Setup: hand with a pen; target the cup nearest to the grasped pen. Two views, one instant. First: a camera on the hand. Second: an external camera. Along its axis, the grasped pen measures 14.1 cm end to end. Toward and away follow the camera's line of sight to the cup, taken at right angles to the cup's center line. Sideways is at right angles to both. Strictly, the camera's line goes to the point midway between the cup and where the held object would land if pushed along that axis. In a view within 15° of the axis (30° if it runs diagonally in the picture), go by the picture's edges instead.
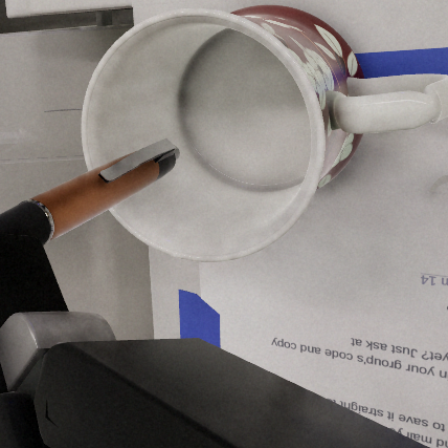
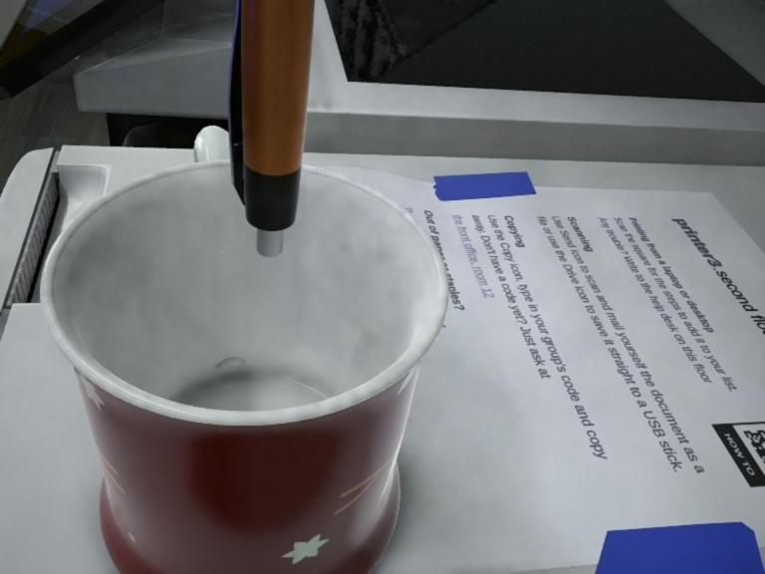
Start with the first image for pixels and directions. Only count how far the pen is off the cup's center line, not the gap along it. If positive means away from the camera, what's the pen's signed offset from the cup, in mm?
+5 mm

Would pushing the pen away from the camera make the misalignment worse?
Yes

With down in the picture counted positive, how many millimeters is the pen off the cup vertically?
1 mm

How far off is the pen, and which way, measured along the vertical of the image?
1 mm toward the bottom

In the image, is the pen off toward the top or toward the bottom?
Bottom
